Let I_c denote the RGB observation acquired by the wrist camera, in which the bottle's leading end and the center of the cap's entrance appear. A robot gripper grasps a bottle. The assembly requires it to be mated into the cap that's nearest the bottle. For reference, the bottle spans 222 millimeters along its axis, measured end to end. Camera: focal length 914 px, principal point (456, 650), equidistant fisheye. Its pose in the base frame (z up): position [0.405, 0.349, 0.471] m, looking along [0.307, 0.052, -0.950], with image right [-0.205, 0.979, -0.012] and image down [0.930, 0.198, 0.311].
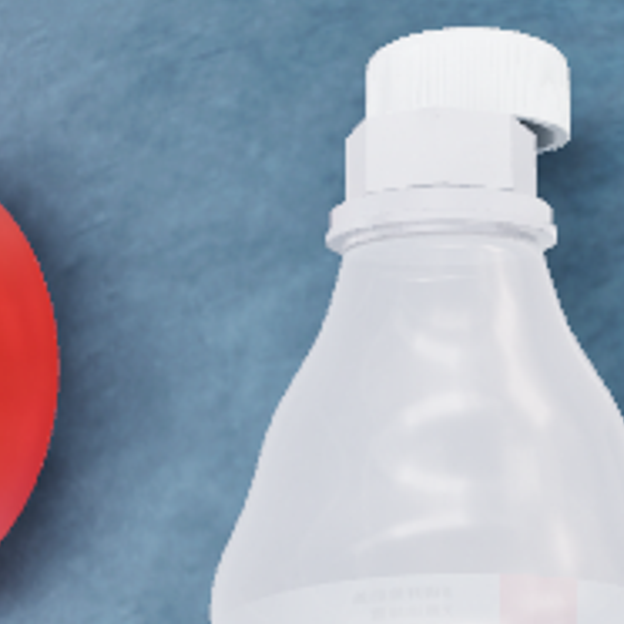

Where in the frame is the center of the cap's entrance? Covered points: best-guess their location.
(468, 138)
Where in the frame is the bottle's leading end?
(439, 135)
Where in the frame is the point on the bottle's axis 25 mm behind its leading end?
(442, 304)
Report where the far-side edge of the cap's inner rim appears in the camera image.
(467, 157)
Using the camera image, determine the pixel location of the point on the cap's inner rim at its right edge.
(557, 139)
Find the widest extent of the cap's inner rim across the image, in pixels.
178
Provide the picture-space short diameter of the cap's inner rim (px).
40
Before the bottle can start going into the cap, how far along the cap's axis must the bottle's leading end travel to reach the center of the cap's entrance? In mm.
3 mm
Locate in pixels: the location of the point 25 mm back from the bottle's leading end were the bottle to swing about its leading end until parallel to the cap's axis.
(442, 305)
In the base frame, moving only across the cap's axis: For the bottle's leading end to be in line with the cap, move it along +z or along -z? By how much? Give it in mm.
Unclear from this view: somewhere between 18 mm -z and 8 mm -z. A closer look or another angle would help.
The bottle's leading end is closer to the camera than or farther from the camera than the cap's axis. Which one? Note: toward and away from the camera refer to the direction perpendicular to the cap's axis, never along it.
closer
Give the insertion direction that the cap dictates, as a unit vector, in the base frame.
[-0.98, -0.22, 0.00]
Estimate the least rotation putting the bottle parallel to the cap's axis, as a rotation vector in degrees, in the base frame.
[-1, 3, 0]
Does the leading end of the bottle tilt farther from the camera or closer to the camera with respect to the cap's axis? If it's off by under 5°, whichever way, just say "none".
none
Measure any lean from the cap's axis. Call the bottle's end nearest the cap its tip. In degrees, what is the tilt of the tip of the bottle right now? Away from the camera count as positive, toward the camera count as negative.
+3°
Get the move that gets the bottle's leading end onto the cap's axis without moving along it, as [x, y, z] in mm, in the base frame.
[-0.9, 4.0, -15.0]
